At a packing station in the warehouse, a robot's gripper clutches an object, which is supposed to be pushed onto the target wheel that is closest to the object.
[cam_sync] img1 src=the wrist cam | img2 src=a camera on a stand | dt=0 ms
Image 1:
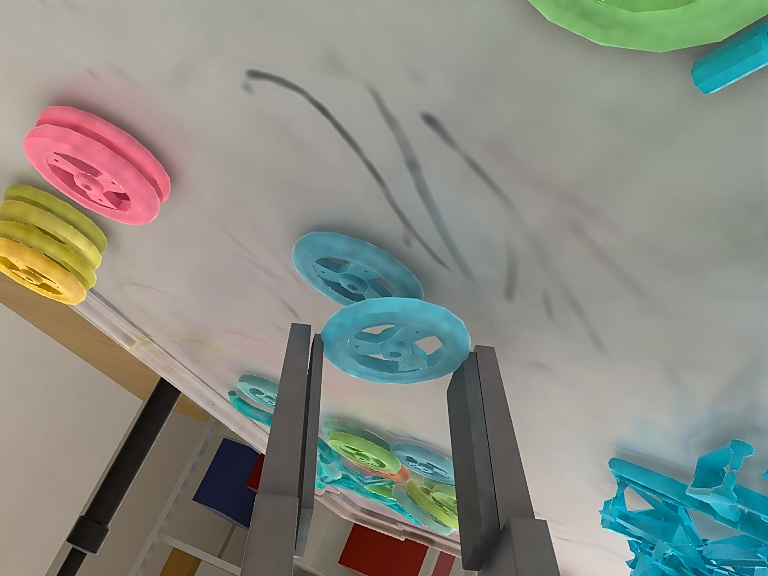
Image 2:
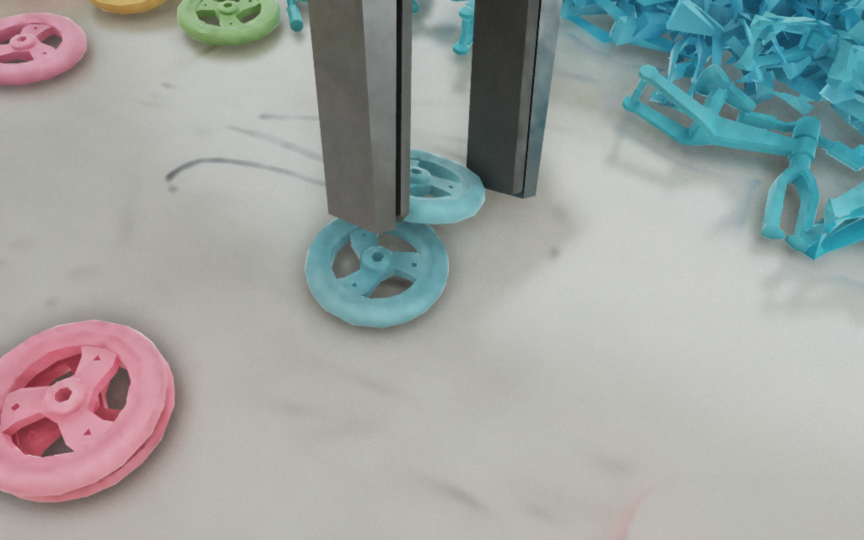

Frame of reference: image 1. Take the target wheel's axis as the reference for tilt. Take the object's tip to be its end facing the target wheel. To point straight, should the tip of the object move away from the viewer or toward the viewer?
toward

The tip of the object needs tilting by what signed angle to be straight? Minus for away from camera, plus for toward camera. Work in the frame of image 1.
+13°

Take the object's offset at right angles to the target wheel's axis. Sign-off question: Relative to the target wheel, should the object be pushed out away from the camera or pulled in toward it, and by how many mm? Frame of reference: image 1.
Out away from the camera, 5.5 mm

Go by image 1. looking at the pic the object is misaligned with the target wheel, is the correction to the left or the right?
to the left

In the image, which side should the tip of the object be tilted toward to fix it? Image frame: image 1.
Right

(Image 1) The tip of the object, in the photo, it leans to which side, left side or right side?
left
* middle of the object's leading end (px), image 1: (395, 333)
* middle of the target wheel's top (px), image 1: (352, 287)
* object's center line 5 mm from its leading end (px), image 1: (395, 354)
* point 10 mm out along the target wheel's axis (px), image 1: (333, 326)
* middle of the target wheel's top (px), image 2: (377, 256)
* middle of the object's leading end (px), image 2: (412, 193)
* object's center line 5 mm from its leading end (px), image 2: (416, 171)
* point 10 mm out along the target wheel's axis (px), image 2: (376, 226)
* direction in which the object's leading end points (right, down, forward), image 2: [-0.18, 0.83, 0.53]
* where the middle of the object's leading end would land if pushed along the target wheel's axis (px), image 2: (411, 216)
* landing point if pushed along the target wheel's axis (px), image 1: (409, 302)
